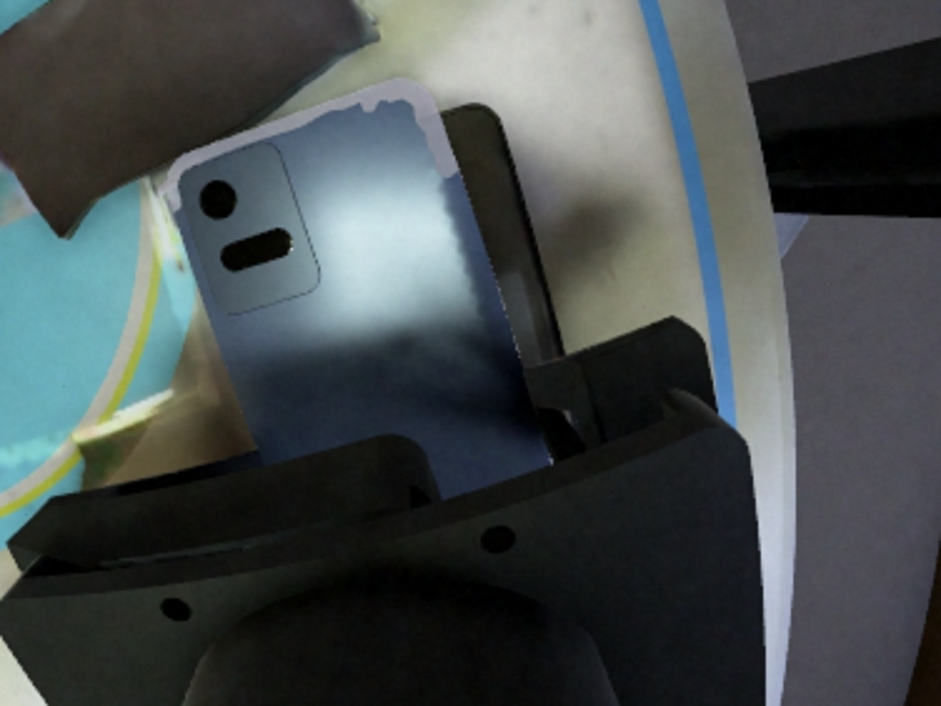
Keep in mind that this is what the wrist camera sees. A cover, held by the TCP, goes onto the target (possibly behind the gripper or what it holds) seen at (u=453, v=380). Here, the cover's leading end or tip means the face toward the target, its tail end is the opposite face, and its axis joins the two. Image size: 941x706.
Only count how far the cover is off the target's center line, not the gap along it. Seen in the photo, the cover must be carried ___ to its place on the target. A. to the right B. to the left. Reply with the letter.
A

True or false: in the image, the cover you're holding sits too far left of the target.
True

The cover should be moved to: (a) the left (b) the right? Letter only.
b

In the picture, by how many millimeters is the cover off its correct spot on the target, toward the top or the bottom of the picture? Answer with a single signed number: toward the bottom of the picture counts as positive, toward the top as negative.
-2 mm

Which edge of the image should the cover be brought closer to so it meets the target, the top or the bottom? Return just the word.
bottom

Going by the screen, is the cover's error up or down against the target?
The error is up on the screen.

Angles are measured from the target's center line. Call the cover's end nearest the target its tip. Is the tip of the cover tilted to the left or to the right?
The tip is tilted to the right.

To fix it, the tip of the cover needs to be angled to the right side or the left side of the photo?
It needs to be angled to the left side.

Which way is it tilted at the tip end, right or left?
right

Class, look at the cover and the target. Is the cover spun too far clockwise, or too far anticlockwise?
anticlockwise

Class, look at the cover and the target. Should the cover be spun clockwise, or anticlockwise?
clockwise
